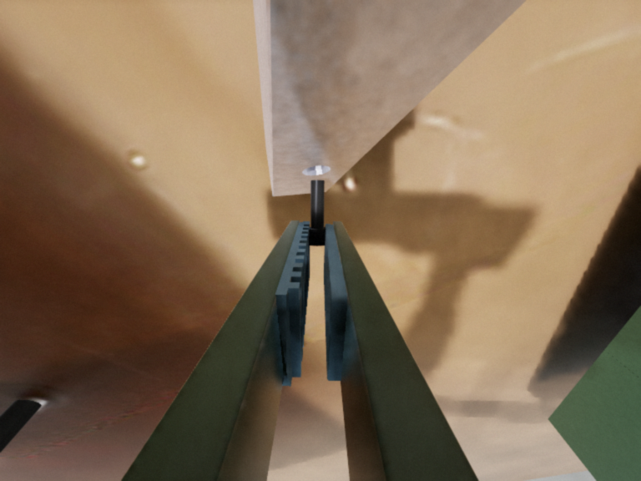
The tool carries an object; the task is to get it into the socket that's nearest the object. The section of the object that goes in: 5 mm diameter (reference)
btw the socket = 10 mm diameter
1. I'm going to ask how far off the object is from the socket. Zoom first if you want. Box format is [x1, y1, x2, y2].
[240, 130, 380, 270]
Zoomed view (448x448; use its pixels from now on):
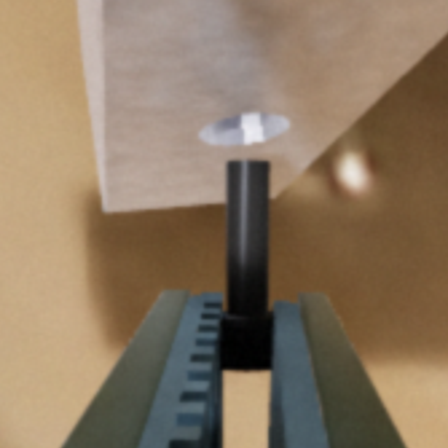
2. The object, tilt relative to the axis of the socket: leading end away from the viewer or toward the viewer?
toward
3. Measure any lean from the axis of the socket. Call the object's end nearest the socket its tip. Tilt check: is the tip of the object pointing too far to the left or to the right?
right
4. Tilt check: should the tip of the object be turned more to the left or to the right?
left
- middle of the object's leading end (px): x=248, y=162
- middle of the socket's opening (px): x=244, y=130
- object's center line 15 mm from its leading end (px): x=247, y=297
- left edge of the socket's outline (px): x=198, y=137
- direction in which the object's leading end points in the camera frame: [0.00, -0.99, -0.16]
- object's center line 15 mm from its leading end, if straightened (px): x=265, y=295
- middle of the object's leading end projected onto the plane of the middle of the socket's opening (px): x=244, y=137
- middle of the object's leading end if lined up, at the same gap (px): x=247, y=156
